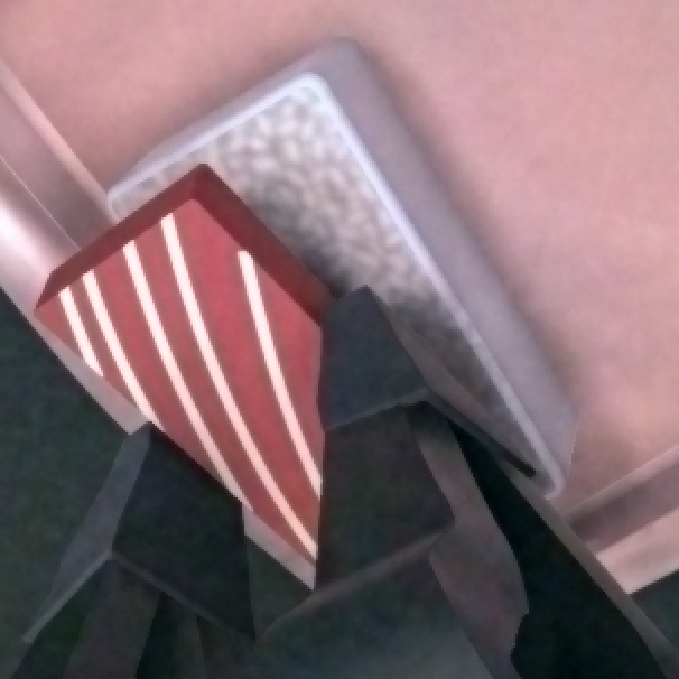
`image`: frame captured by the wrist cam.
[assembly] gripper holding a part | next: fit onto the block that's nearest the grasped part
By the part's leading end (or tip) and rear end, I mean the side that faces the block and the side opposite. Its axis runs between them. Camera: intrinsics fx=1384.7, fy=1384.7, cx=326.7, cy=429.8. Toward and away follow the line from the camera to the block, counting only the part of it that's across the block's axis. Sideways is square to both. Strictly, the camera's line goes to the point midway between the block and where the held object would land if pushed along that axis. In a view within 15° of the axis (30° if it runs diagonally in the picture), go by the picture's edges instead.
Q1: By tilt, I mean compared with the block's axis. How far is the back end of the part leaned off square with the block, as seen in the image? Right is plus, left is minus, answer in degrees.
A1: 13°
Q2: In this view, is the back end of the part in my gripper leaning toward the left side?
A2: No
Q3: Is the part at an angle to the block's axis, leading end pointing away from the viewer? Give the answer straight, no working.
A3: no
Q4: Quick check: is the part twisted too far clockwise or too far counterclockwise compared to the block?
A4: counterclockwise
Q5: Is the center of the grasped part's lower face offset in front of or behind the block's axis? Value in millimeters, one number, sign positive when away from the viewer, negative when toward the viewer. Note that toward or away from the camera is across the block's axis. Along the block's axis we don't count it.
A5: +3
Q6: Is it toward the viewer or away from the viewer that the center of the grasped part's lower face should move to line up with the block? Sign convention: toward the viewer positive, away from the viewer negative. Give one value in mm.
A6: +3
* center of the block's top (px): (335,349)
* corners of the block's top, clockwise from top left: (97,201), (308,72), (568,495), (357,578)
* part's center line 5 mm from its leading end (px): (307,424)
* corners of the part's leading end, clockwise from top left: (47,274), (200,156), (546,515), (396,595)
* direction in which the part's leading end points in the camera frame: [0.07, -0.62, 0.78]
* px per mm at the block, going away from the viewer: 6.1
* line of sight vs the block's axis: 30°
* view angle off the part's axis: 38°
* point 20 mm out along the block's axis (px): (298,416)
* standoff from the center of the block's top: 11 mm
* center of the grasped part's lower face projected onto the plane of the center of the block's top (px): (330,365)
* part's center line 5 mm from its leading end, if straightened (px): (300,418)
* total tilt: 14°
